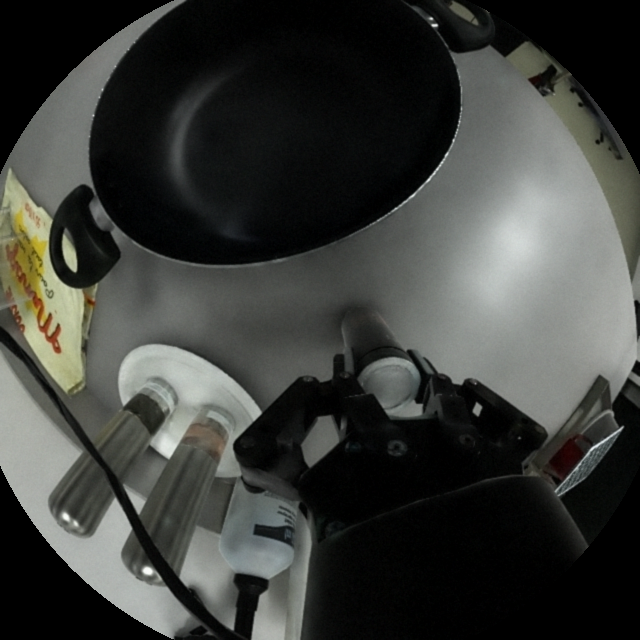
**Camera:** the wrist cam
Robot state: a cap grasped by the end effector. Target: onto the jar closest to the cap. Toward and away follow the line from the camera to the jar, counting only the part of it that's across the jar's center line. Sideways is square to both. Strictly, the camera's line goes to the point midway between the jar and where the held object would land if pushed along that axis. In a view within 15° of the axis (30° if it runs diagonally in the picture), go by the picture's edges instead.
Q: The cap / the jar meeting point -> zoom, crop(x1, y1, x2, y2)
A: crop(320, 320, 440, 440)
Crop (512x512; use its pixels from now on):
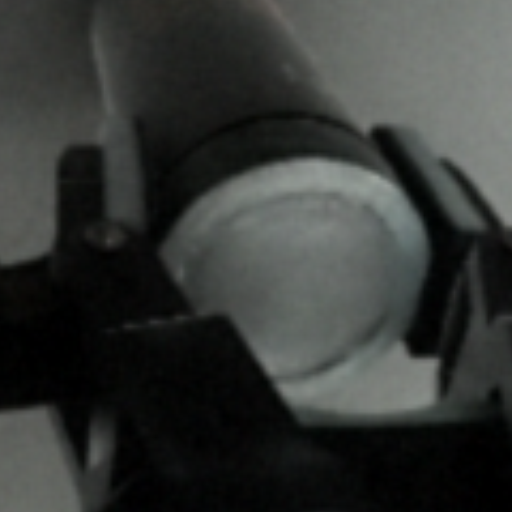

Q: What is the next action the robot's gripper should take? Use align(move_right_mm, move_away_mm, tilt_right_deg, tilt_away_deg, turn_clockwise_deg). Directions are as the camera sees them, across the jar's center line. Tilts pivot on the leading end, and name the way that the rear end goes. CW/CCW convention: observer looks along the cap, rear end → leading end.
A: align(0.4, 0.2, 1, 1, 0)

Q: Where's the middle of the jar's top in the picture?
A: (271, 233)

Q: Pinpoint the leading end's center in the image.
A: (272, 243)

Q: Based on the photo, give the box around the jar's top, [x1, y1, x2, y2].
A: [139, 111, 396, 340]

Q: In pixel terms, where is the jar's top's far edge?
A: (310, 327)

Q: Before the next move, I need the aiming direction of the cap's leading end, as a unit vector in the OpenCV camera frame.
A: [0.03, -0.32, 0.95]

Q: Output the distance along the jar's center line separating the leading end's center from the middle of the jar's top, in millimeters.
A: 2.9 mm

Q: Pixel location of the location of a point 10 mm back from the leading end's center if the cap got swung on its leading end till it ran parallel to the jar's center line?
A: (288, 281)
